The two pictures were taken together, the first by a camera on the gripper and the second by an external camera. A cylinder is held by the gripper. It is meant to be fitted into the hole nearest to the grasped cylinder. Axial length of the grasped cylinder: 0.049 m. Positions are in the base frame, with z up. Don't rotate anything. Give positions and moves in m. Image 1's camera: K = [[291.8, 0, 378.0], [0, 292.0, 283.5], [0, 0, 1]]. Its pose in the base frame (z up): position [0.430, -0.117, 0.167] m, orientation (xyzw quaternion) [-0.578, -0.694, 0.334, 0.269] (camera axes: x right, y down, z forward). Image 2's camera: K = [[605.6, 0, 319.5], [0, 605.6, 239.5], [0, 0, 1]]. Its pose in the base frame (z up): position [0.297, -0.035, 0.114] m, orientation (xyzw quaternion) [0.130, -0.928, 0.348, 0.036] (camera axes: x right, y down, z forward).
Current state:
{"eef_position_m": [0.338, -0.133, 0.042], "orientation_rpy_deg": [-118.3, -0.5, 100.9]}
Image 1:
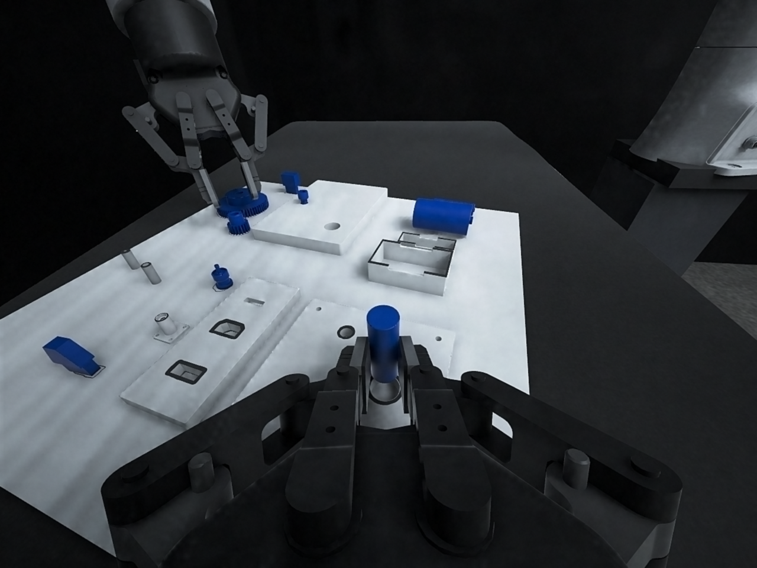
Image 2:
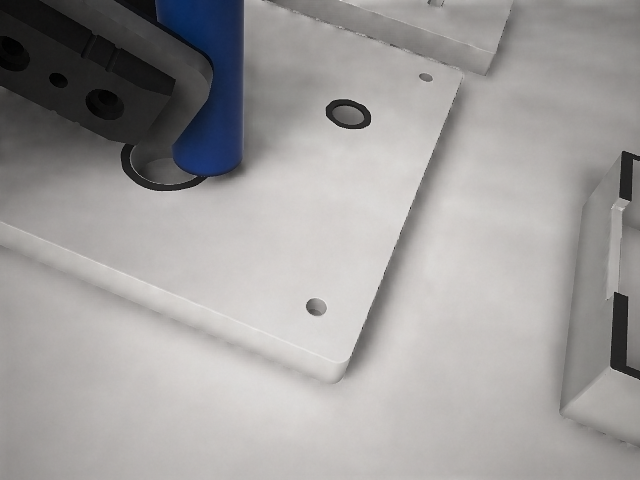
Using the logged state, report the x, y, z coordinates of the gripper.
[0.338, -0.133, 0.042]

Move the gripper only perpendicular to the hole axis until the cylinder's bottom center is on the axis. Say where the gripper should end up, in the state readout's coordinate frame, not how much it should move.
[0.347, -0.131, 0.042]

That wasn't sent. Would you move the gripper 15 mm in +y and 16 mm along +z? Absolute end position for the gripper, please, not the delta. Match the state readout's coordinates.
[0.338, -0.118, 0.058]
